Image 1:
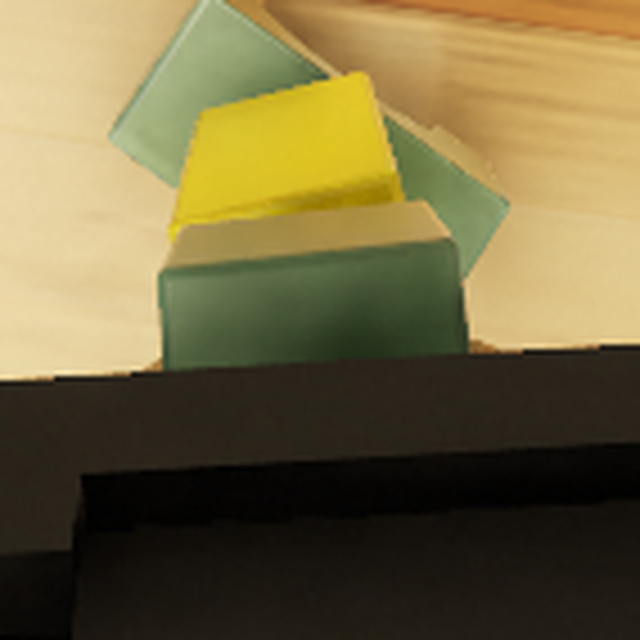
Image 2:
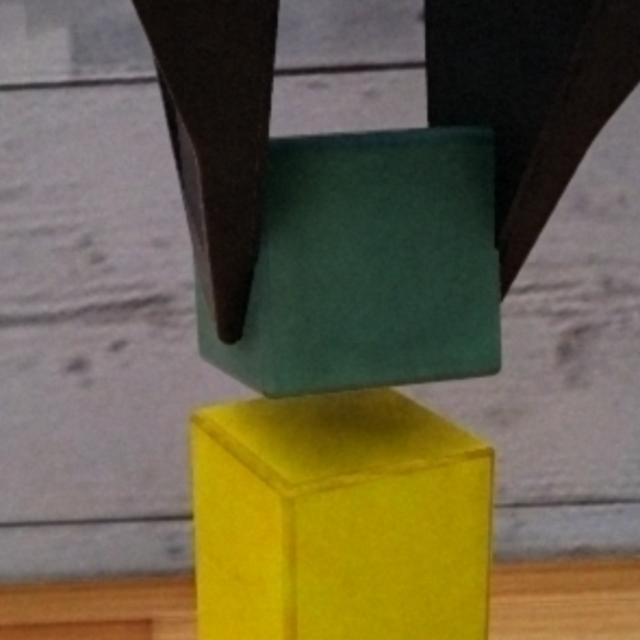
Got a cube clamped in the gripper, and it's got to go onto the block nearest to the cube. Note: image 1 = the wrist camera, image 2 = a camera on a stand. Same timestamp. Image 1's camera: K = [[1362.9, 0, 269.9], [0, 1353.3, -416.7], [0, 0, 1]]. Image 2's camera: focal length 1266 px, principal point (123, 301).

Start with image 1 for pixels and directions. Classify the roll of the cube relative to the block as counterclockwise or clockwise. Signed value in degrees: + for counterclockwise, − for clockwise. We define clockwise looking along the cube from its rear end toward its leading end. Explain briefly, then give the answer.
Across its leading end, its midline runs from (186, 364) to (445, 336)
Matched to the block, that would run from (188, 383) to (441, 317)
So it's rolled about 8° clockwise
=> -8
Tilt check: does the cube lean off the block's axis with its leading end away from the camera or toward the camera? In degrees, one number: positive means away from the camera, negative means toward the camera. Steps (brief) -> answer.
Leading end at (316, 350)
10 mm back along its center line: (318, 372)
If it were straight, that would be at (317, 388)
The difference has a component of 15.3 px toward the camera
At about 10.16 px/mm, that's 15.3 / 10.16 = 1.5 mm
Its rear end leans asin(1.5 / 10) = 9° that way, so its leading end points away from the camera
=> 9
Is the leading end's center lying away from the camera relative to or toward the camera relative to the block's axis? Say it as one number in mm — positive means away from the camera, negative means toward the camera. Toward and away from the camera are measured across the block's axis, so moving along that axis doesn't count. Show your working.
Image 1: leading end at (316, 350), block at (308, 321)
Image 2: leading end at (340, 368), block at (334, 425)
Let g be the gap along the axis, d the offset away from image 1's camera, and s the offset to the right in image 1
s ≈ 0.7 mm
In image 1 it looks 2.9 mm out along the axis: 0.34 g + 0.94 d - 0.01 s = 2.9
In image 2 it looks 7.1 mm out along the axis: 0.93 g - 0.36 d + 0.12 s = 7.1
Solving: g = 7.7 mm, d = 0.3 mm
=> 0.3
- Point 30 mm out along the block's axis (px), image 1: (312, 440)
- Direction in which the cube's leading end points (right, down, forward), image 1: [0.01, 0.30, 0.95]
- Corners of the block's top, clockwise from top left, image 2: (187, 408), (374, 373), (498, 444), (285, 490)
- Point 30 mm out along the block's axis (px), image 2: (333, 192)
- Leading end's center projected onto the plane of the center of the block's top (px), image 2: (340, 425)
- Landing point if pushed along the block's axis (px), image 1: (314, 324)
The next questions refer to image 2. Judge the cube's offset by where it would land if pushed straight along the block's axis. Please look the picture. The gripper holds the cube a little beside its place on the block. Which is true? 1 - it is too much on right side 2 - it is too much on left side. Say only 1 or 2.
1
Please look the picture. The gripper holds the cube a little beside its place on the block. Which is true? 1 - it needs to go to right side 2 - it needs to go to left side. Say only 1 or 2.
2
